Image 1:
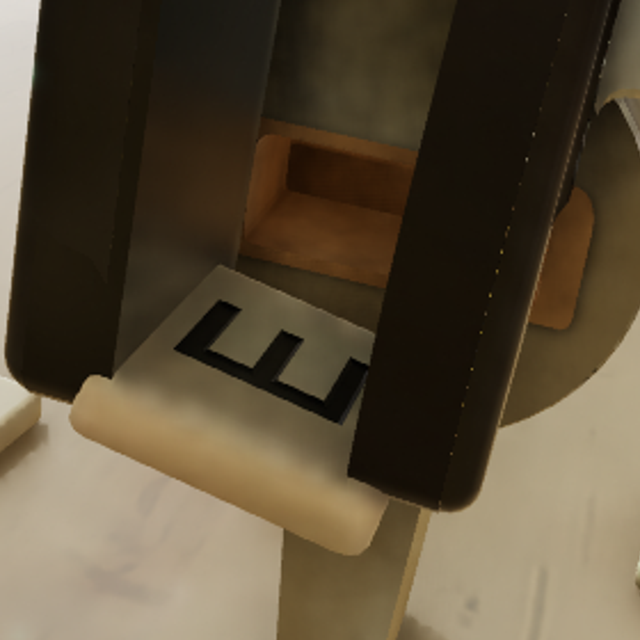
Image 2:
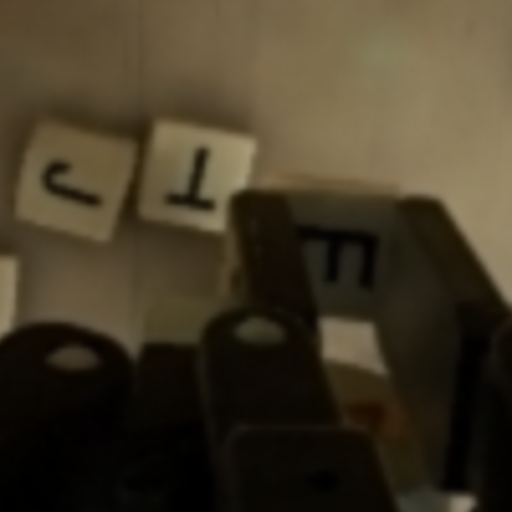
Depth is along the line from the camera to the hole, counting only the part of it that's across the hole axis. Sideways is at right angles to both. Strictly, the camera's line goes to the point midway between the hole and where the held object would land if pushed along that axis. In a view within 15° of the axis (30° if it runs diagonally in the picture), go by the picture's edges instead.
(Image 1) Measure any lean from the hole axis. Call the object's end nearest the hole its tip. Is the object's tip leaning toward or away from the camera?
It's leaning away from the camera.
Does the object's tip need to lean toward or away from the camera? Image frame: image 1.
It needs to lean toward the camera.
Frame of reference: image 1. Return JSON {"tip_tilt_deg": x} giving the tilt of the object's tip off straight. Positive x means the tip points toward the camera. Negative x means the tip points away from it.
{"tip_tilt_deg": -4.3}
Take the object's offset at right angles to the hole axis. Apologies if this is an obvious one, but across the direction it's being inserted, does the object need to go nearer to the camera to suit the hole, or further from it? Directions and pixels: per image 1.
nearer
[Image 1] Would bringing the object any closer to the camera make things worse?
No
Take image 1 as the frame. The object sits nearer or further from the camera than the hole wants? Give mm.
Further, 3.7 mm.
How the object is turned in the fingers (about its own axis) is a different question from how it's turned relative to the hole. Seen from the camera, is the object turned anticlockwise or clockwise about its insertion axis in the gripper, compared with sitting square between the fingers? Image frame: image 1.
Clockwise
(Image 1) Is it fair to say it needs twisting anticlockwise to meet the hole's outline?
Yes
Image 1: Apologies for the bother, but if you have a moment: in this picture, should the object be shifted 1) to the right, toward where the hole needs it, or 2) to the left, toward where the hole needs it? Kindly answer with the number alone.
1
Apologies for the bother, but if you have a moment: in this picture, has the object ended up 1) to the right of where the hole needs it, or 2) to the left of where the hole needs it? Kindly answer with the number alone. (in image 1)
2
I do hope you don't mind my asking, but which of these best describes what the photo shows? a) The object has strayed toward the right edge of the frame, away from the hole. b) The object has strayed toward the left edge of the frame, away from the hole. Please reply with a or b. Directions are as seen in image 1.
b
